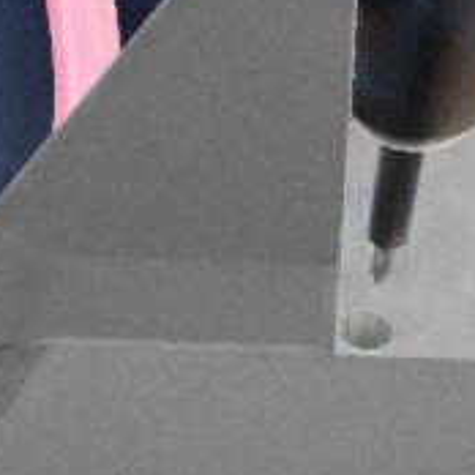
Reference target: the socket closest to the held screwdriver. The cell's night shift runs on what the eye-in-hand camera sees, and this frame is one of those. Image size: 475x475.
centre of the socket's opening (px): (365, 330)
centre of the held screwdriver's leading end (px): (378, 283)
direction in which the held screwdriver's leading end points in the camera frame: [-0.13, 0.72, 0.68]
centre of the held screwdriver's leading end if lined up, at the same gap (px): (376, 270)
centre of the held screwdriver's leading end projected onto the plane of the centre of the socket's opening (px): (367, 343)
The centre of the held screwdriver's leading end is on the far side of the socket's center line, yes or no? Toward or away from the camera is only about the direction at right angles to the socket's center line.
no
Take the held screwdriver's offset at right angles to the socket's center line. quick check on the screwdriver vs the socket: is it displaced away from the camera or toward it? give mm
toward the camera, 2 mm
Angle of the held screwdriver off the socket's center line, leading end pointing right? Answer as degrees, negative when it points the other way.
0
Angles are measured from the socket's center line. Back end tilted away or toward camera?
toward
